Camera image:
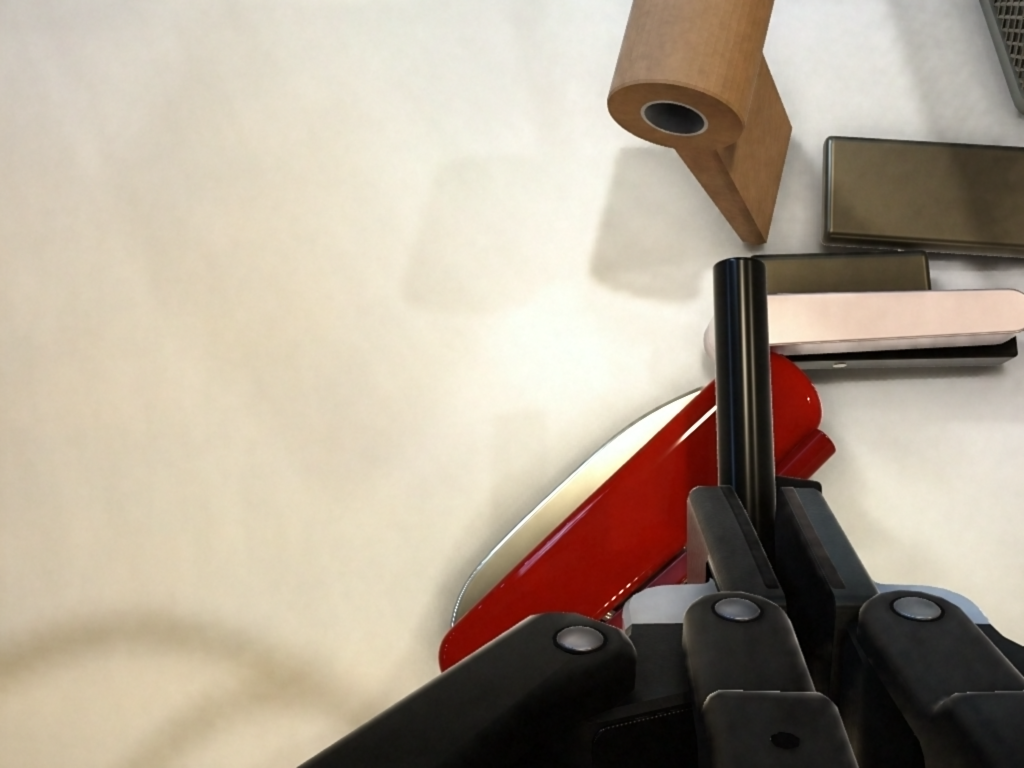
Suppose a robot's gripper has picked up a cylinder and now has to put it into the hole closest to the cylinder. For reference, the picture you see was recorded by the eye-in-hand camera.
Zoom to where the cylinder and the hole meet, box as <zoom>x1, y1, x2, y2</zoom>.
<zoom>484, 50, 1024, 590</zoom>
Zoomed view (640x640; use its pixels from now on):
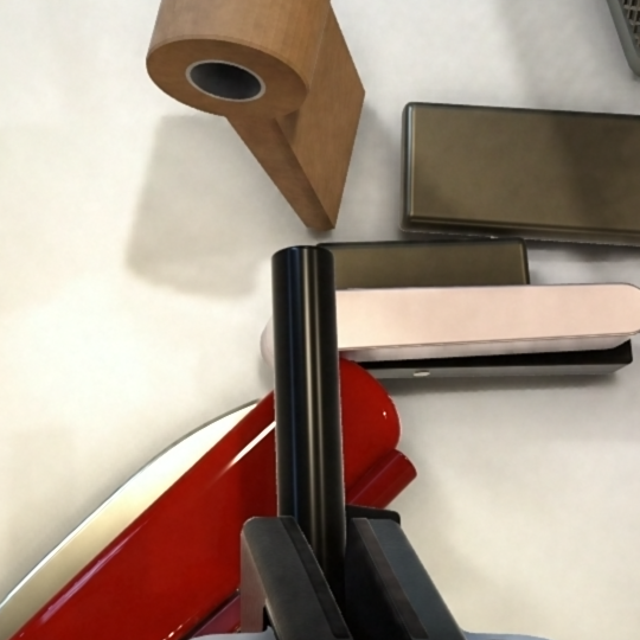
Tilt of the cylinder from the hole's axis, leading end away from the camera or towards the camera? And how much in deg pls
Away, 1°
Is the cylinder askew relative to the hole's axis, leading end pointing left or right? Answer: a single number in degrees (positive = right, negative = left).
-14
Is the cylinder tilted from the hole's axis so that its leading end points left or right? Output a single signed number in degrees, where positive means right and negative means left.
-14
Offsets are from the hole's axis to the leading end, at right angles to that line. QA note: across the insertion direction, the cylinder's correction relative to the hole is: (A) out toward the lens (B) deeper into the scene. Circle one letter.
A
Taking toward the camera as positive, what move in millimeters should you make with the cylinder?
2 mm
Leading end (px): (302, 255)
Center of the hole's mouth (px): (225, 81)
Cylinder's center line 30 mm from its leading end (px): (309, 467)
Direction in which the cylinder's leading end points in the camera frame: [0.02, -0.97, 0.23]
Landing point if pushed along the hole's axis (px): (335, 109)
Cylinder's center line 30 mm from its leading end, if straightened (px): (254, 461)
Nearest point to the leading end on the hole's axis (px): (189, 226)
